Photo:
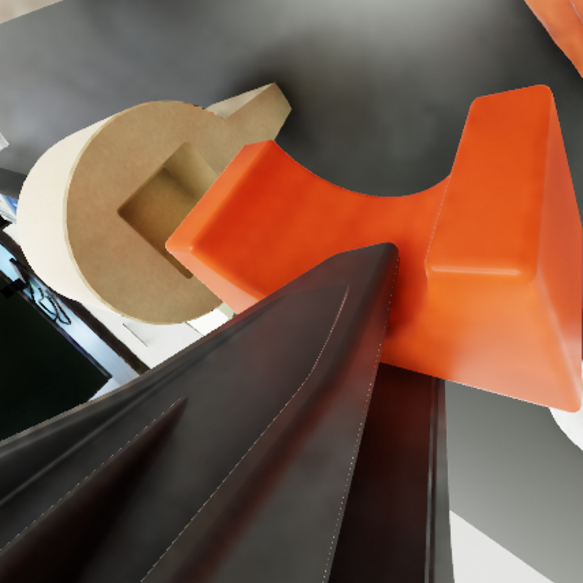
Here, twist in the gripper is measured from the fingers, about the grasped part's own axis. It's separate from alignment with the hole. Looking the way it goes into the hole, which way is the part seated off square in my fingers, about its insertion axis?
Counterclockwise

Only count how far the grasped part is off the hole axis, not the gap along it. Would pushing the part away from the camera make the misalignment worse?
No

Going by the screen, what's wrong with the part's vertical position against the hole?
It's low

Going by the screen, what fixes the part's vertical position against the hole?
Bring it higher
